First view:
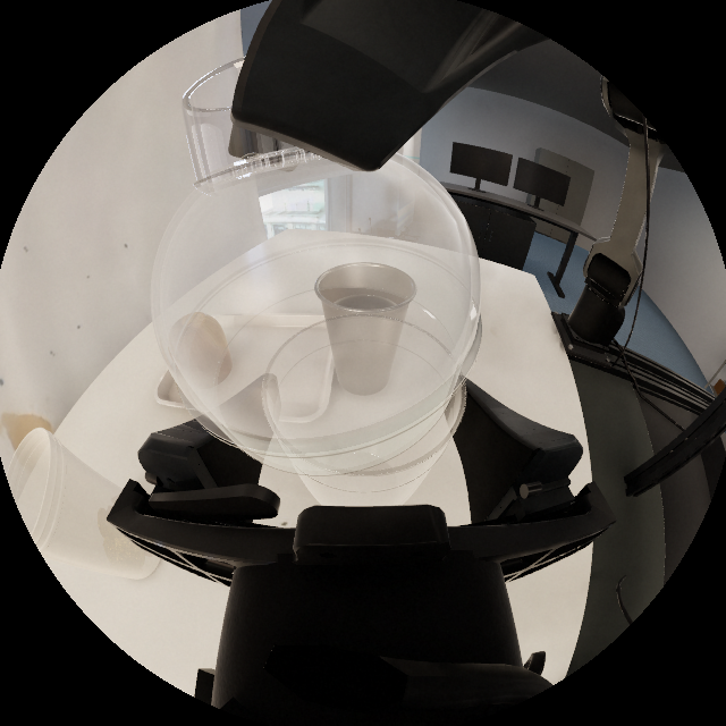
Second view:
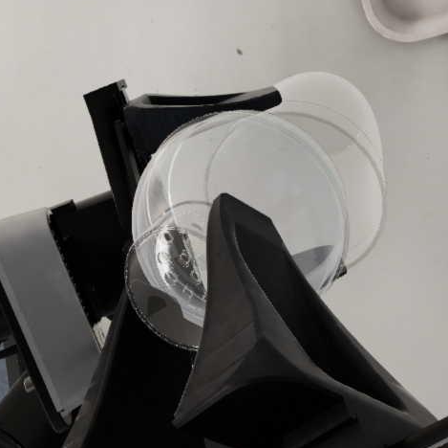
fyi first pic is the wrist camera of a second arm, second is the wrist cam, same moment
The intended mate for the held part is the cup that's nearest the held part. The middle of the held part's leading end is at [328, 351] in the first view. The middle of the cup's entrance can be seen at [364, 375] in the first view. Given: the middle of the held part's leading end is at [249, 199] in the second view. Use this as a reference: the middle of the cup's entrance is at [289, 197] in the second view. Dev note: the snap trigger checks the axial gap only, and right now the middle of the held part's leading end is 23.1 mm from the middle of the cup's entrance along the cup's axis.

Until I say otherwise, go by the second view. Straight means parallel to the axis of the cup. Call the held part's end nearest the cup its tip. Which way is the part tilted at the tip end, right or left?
Right
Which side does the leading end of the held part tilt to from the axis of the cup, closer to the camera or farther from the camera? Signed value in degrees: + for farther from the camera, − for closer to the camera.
3
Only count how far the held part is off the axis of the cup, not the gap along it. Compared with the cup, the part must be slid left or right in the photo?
Right
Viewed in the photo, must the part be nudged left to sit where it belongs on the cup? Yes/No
No
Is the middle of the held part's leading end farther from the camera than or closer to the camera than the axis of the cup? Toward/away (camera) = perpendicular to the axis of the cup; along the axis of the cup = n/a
closer
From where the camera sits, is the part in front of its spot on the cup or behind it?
in front
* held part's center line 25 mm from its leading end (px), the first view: [314, 283]
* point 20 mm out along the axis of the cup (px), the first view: [365, 338]
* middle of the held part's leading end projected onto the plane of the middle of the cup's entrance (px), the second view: [260, 179]
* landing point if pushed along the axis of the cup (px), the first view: [333, 394]
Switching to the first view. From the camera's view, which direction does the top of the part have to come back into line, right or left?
Right
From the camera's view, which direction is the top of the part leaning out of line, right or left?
Left
